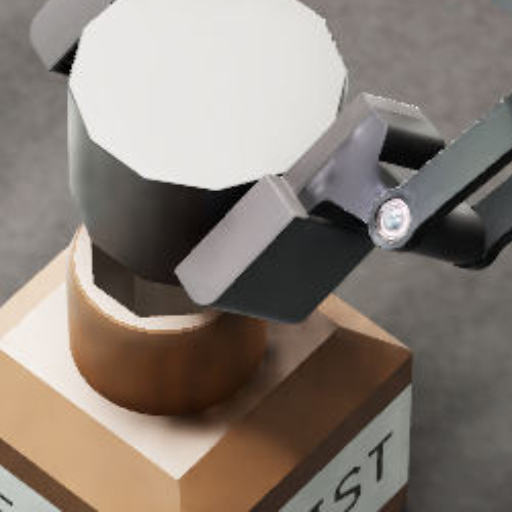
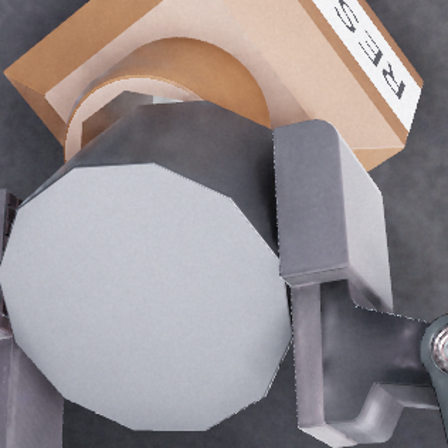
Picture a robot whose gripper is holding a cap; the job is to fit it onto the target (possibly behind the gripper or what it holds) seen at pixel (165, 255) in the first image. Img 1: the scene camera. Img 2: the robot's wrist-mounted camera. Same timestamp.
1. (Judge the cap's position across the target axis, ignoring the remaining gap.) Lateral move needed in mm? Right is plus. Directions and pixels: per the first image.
-5 mm
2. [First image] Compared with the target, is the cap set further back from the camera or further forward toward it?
Further back
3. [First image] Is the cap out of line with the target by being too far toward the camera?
No
